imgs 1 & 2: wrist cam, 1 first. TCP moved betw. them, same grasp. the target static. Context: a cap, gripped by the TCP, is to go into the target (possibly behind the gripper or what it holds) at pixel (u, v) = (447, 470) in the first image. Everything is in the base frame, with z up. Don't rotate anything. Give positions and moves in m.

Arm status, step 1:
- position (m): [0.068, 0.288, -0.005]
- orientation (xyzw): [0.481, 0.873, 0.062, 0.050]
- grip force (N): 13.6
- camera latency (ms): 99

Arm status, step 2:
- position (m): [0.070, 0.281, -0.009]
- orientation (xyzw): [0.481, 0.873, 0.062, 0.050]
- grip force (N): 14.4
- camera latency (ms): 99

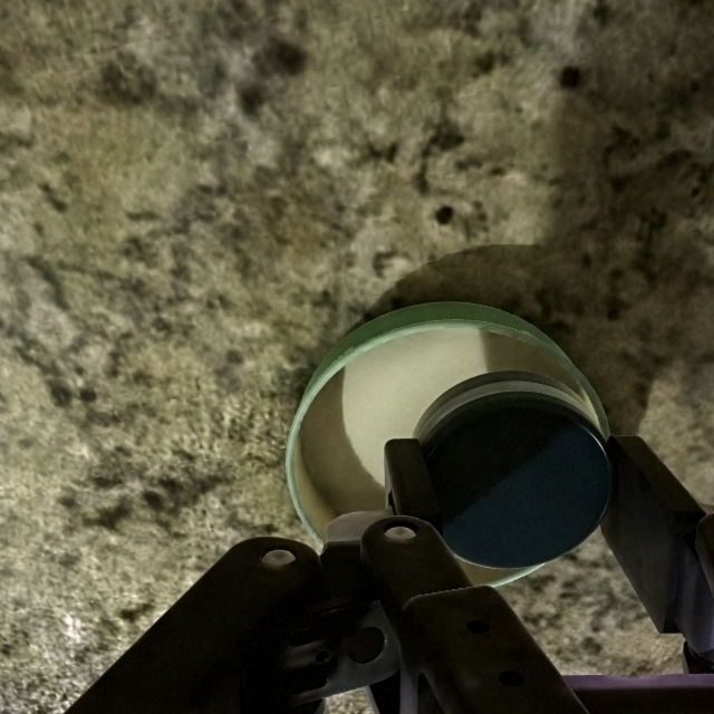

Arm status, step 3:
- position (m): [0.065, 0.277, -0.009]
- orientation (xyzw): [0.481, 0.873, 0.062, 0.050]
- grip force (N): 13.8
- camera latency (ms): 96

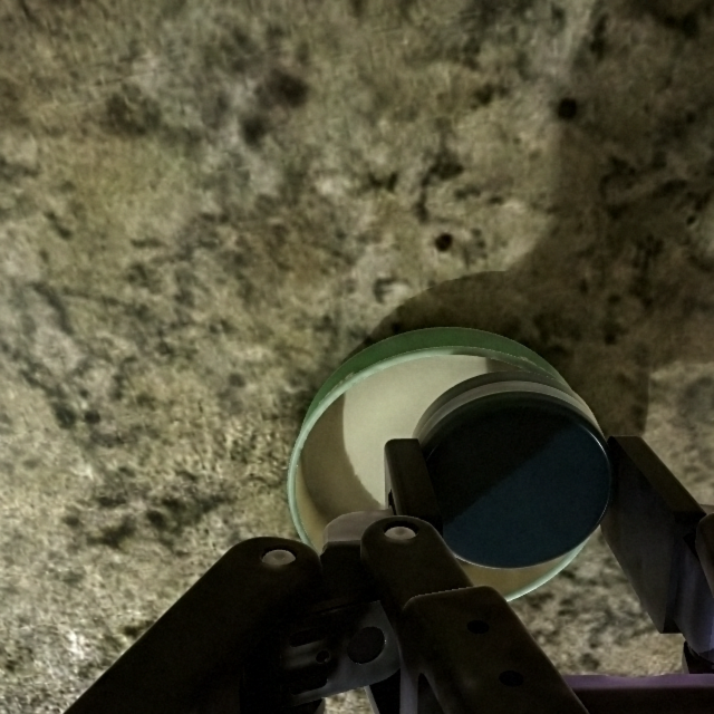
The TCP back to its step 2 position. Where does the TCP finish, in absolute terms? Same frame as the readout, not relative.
[0.070, 0.281, -0.009]
